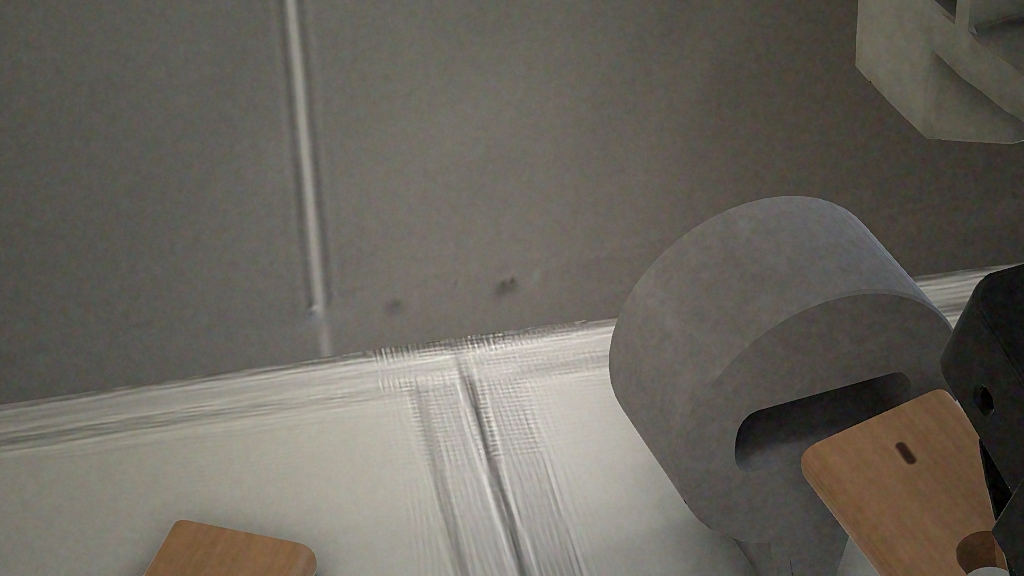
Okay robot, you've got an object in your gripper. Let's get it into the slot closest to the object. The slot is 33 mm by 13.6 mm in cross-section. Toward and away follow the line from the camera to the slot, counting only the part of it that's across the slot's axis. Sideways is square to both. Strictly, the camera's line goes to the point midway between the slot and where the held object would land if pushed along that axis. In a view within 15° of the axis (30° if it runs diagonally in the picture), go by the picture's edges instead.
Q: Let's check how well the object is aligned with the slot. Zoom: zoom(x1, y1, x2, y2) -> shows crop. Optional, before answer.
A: zoom(654, 206, 1024, 576)
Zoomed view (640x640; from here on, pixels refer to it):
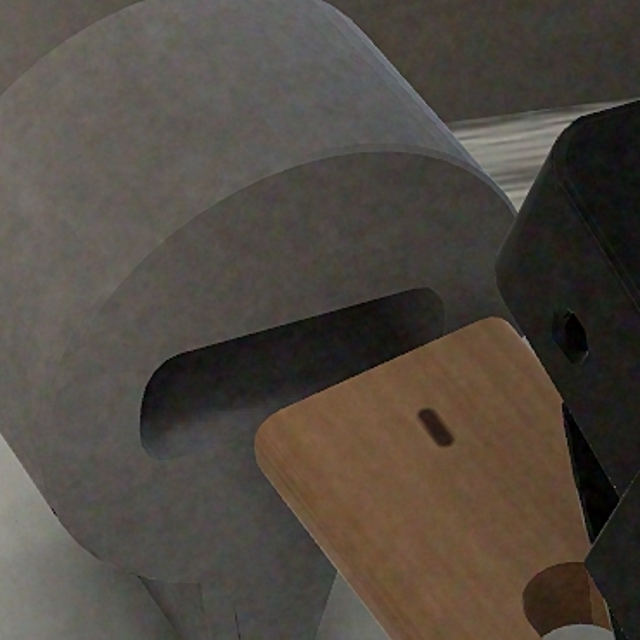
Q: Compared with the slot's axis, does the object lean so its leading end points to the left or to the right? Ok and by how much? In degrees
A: left, 0.6°
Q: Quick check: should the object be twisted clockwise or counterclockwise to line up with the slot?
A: clockwise
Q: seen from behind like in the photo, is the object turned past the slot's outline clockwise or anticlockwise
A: anticlockwise
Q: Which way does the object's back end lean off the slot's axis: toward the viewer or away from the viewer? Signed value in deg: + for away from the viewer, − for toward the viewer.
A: -0.8
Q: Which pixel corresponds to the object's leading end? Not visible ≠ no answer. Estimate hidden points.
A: [384, 395]
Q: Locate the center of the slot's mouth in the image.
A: [293, 374]
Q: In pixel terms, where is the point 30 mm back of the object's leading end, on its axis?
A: [547, 595]
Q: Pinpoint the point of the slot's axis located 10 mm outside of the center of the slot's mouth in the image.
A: [342, 437]
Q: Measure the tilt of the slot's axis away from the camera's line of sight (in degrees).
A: 49.6°
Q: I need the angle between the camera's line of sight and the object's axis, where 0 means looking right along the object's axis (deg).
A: 49.8°
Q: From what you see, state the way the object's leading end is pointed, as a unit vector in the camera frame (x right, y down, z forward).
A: [-0.37, -0.55, 0.75]
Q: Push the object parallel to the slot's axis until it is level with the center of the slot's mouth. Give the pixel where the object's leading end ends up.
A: [341, 341]
